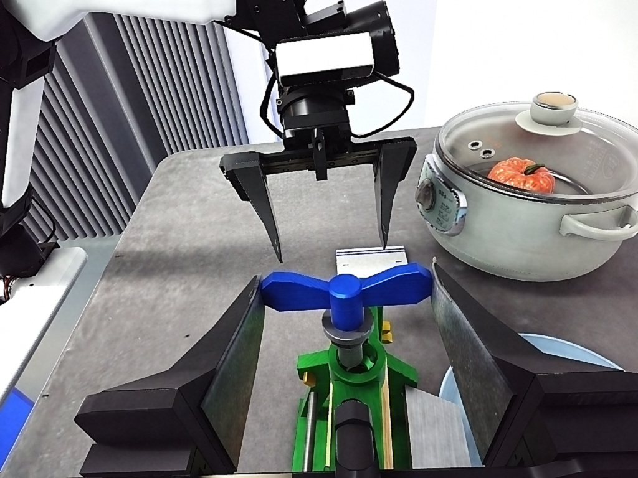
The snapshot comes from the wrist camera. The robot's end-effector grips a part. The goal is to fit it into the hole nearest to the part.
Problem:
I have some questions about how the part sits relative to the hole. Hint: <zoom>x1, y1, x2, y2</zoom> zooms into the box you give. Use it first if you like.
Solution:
<zoom>280, 280, 400, 400</zoom>
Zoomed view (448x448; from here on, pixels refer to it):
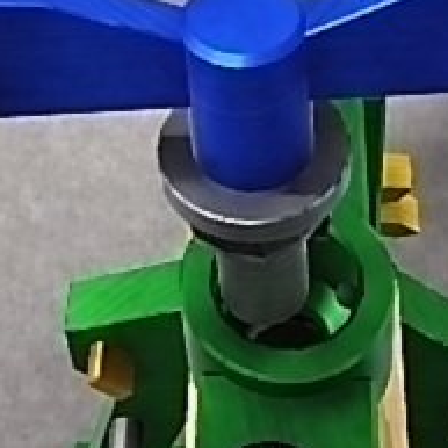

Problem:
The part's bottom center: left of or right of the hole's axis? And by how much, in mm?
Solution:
left, 3.0 mm

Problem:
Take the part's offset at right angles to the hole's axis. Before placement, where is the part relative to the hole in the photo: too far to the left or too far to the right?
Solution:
It's too far to the left.
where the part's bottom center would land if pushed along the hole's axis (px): (264, 298)
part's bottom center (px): (264, 293)

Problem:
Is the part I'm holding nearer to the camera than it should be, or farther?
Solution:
It's nearer than it should be.

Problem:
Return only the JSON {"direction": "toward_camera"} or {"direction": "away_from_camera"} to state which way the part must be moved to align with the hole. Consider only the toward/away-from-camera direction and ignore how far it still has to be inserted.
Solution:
{"direction": "away_from_camera"}
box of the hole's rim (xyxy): [214, 217, 358, 345]
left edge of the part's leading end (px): (220, 294)
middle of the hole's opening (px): (285, 278)

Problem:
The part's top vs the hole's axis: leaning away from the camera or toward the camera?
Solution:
away

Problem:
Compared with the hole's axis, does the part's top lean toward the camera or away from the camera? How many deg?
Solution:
away, 5.1°
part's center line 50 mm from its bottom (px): (244, 29)
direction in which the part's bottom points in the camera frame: [0.10, 0.80, 0.59]
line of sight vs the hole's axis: 31.0°
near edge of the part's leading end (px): (265, 332)
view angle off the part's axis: 35.6°
